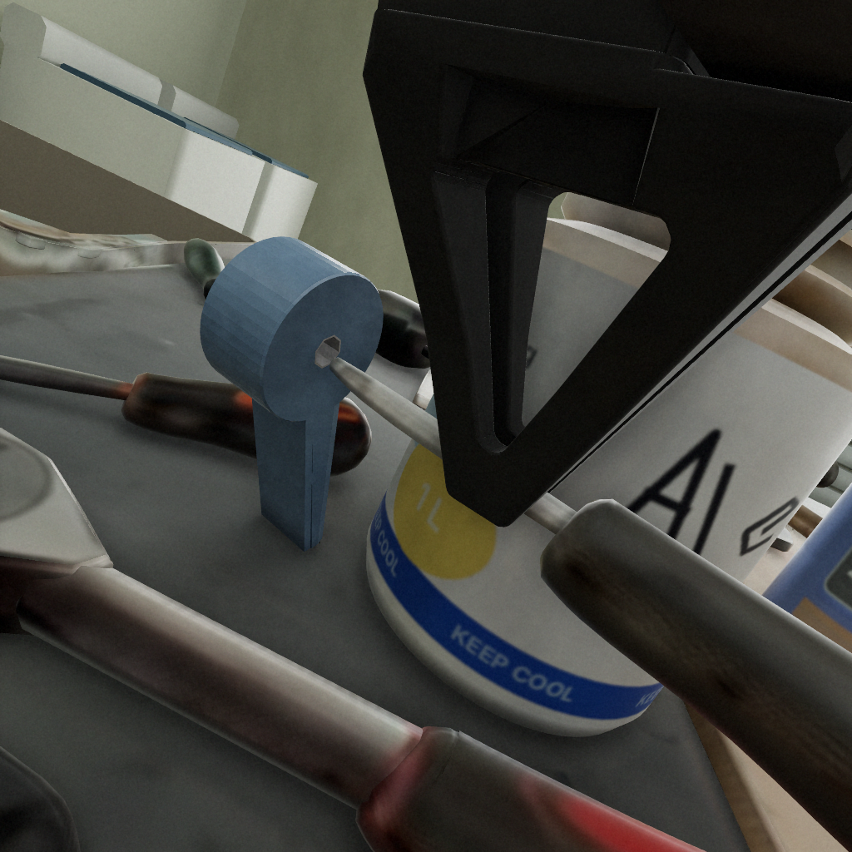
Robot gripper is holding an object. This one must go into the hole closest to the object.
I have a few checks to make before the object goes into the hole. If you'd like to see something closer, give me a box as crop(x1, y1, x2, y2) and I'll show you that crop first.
crop(270, 270, 420, 420)
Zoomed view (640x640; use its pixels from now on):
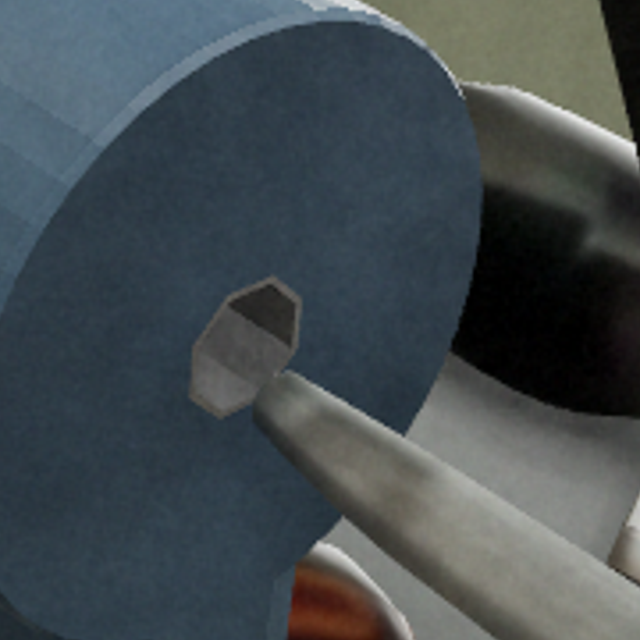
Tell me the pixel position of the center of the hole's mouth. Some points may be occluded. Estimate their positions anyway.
(246, 347)
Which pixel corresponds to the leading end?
(271, 396)
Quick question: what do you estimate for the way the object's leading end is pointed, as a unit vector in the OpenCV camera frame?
[-0.73, -0.54, 0.41]
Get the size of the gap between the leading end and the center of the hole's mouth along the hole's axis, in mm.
4 mm
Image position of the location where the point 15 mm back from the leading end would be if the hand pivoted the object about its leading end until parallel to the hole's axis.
(472, 531)
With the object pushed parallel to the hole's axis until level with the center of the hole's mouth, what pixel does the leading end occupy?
(225, 366)
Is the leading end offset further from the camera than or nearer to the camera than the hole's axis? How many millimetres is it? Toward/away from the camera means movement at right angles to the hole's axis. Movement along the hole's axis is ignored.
Nearer, 1 mm
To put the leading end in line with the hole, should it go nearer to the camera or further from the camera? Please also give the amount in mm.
Further, 1 mm
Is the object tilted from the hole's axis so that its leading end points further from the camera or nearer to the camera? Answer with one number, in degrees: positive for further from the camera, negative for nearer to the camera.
+1
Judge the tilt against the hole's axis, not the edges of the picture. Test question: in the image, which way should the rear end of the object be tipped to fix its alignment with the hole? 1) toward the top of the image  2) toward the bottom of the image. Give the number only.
1
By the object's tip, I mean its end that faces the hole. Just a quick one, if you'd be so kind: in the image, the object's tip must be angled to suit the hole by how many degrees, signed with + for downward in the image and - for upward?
+3°
